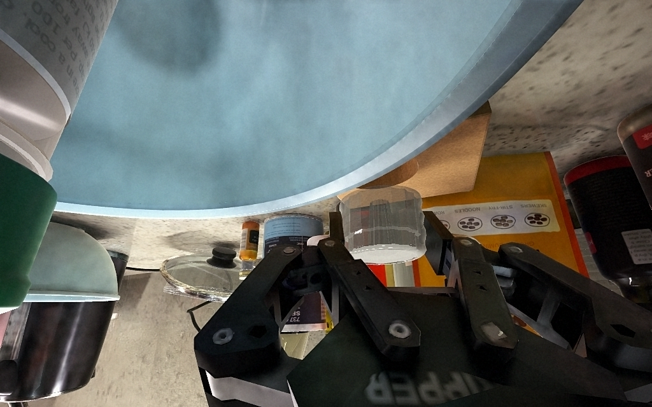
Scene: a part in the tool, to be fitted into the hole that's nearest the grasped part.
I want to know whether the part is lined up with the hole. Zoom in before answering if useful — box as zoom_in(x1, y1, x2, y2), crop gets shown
zoom_in(280, 120, 450, 290)
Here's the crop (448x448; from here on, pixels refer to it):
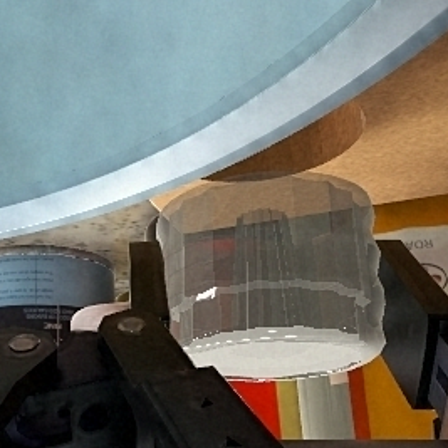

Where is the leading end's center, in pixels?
x=261, y=217

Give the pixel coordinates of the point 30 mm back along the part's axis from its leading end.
x=272, y=341

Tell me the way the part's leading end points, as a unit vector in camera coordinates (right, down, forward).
[0.00, -0.92, 0.40]

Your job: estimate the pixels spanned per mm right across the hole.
4.2

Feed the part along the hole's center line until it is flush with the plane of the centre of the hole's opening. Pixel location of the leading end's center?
x=254, y=143

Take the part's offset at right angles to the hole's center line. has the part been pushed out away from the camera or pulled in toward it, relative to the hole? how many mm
pushed out away from the camera, 3 mm

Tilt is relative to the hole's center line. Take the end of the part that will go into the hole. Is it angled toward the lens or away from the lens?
Away from the lens

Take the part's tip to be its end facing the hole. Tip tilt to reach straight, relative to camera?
2° toward the camera.

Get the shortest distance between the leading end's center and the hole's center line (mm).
3 mm
